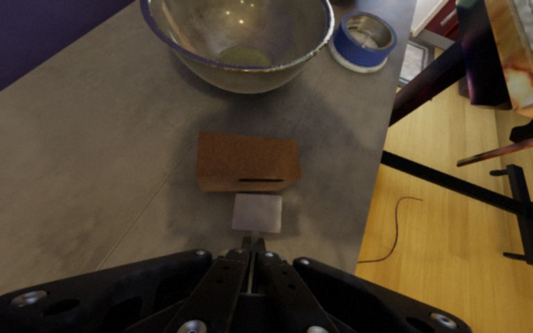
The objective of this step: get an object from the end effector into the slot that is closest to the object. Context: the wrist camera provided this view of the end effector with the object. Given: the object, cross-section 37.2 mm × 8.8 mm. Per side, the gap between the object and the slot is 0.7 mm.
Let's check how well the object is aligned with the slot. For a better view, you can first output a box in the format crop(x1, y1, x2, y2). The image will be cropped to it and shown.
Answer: crop(160, 160, 310, 310)
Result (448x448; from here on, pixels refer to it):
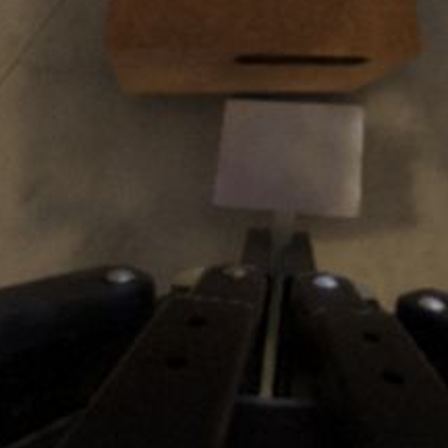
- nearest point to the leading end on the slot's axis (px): (305, 103)
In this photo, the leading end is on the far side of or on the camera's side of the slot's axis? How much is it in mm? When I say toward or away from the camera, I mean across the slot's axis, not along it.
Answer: Can't tell exactly from this view: probably between 3.0 mm to the camera's side and 8.0 mm to the far side. I'd look again from closer, or from another side.
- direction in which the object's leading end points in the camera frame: [0.07, -0.95, 0.31]
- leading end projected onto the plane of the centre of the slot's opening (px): (292, 60)
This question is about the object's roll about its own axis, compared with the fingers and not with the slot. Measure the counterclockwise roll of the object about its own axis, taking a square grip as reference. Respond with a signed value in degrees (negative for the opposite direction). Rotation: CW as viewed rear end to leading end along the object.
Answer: 14
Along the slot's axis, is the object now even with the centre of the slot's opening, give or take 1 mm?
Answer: no
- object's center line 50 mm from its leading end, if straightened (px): (303, 319)
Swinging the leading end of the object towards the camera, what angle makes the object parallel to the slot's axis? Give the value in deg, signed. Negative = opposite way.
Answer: 0
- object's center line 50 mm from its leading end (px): (275, 318)
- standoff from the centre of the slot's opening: 12.0 mm
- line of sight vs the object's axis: 82°
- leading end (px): (293, 104)
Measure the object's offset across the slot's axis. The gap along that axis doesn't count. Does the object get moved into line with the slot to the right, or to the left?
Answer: right
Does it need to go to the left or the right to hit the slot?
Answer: right
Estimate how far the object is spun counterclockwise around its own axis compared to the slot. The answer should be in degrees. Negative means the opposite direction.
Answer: 25
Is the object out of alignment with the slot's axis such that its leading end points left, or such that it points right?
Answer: right
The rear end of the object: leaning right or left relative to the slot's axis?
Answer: left
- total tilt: 8°
